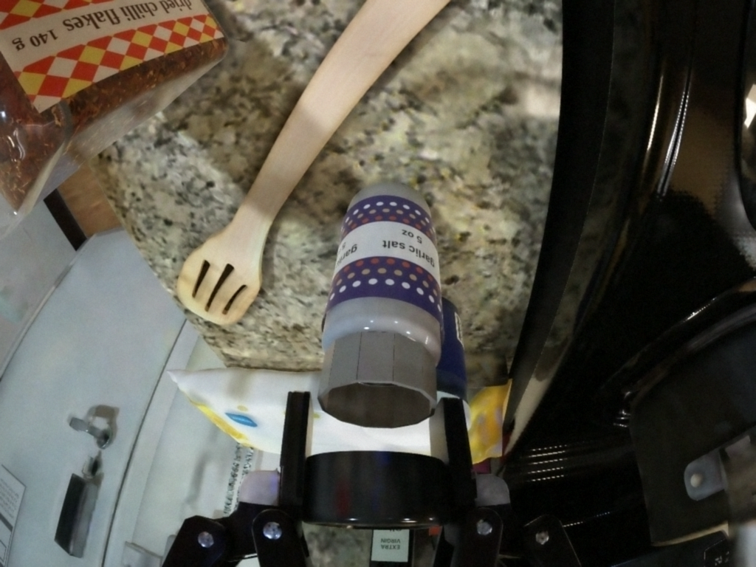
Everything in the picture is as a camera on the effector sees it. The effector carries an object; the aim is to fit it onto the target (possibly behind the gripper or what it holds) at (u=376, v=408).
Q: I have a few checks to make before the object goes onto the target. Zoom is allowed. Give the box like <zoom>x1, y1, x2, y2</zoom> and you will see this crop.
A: <zoom>280, 270, 520, 510</zoom>
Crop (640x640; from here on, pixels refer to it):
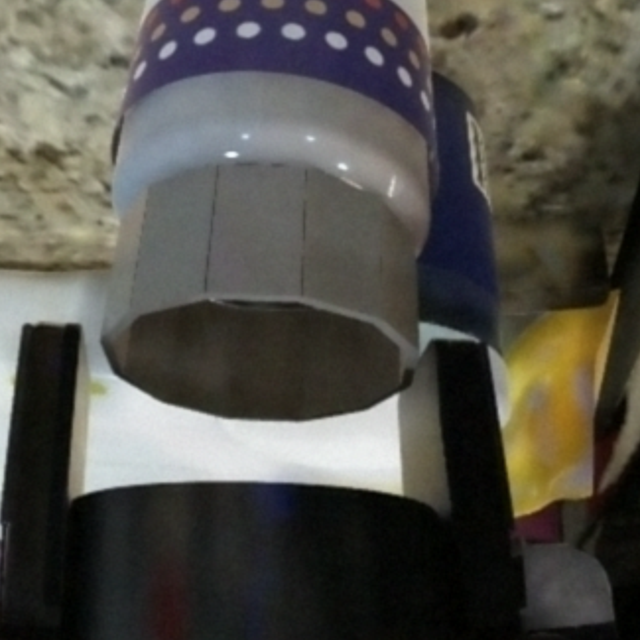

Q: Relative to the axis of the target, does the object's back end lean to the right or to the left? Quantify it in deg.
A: Right, 4.7°

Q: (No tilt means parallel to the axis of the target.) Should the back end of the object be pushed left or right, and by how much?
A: Left, 4.7°
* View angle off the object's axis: 77.2°
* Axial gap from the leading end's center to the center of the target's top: 17.7 mm
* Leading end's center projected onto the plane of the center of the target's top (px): (258, 388)
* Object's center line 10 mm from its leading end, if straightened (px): (244, 597)
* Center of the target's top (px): (258, 367)
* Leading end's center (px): (250, 519)

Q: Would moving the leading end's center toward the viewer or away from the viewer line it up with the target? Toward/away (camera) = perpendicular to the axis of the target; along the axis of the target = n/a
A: Toward

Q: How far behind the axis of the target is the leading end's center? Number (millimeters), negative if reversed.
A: 6.9

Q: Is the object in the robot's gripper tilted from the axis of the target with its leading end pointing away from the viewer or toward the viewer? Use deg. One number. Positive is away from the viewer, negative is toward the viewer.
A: -1.4
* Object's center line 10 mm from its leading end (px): (251, 597)
